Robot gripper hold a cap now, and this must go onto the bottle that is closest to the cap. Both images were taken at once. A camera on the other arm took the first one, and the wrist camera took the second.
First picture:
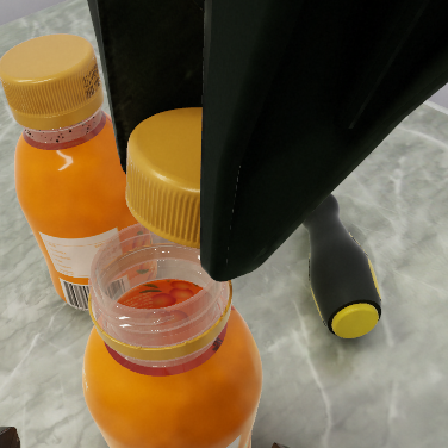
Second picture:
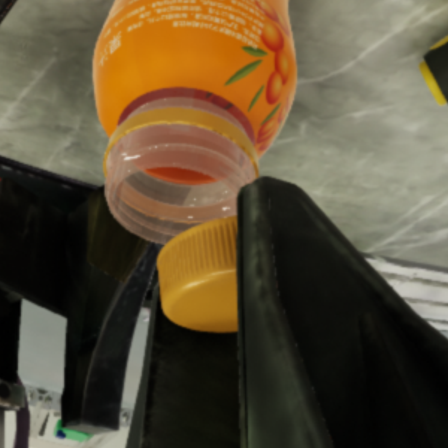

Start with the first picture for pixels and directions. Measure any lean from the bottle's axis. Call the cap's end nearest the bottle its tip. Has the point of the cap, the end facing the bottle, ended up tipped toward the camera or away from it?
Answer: Toward the camera
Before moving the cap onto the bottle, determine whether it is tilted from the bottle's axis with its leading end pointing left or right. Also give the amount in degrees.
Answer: 10° left
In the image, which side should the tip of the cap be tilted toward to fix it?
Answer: Right
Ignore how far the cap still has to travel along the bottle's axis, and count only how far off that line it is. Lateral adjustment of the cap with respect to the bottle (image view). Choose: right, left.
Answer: Left
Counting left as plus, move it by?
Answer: 14 mm
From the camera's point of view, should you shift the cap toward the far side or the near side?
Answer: The near side
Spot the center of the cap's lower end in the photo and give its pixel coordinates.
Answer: (207, 200)
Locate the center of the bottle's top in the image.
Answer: (154, 262)
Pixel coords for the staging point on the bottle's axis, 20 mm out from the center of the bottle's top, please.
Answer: (144, 190)
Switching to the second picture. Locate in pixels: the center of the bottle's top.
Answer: (176, 209)
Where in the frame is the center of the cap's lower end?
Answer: (241, 256)
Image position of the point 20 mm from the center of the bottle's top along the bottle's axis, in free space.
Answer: (166, 280)
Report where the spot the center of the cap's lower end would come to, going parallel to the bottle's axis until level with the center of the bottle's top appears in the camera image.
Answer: (242, 225)
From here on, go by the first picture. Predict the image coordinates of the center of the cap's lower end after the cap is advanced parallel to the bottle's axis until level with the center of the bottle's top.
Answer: (207, 232)
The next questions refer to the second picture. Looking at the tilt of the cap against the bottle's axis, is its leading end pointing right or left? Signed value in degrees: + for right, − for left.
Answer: -10
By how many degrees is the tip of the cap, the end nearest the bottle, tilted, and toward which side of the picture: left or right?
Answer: 10° to the left
